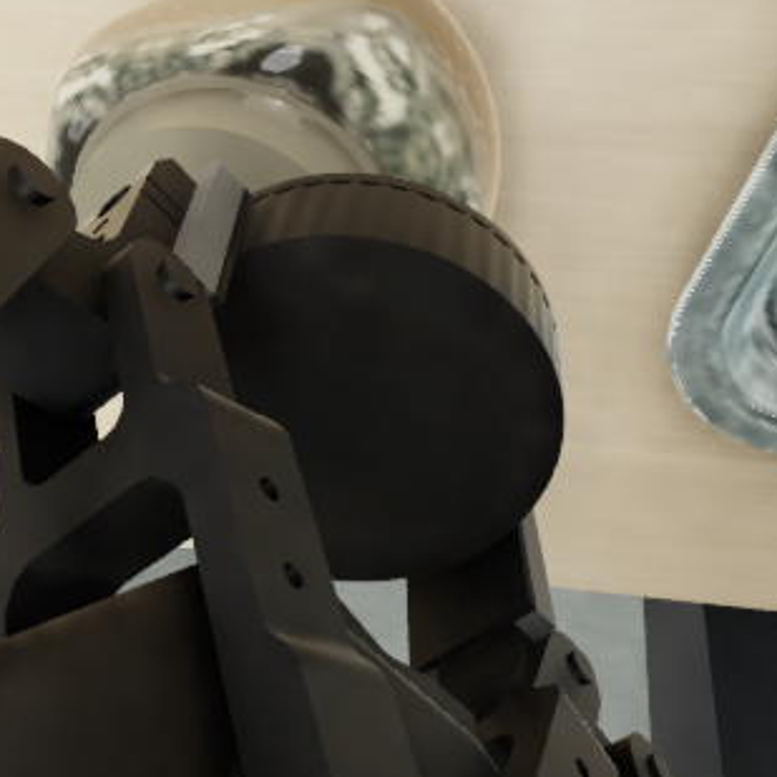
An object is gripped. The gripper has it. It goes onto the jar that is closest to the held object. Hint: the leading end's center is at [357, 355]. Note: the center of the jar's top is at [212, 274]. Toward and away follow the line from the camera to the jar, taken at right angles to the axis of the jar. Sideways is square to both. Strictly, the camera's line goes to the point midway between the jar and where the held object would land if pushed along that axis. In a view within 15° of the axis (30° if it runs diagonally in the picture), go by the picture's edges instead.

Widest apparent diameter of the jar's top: 321 px
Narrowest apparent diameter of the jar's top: 259 px
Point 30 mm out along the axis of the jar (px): [156, 371]
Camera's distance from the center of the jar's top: 19.2 cm
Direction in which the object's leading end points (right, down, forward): [0.06, -0.57, 0.82]
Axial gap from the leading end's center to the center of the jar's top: 18.2 mm
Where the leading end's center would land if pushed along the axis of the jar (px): [375, 297]

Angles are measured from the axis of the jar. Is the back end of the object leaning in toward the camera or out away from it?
toward

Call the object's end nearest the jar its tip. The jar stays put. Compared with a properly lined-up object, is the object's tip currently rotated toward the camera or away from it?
The tip is rotated 2° away from the camera.

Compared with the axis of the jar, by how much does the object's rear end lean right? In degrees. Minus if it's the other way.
5

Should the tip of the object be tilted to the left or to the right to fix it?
The tip should be tilted to the right.
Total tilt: 5°
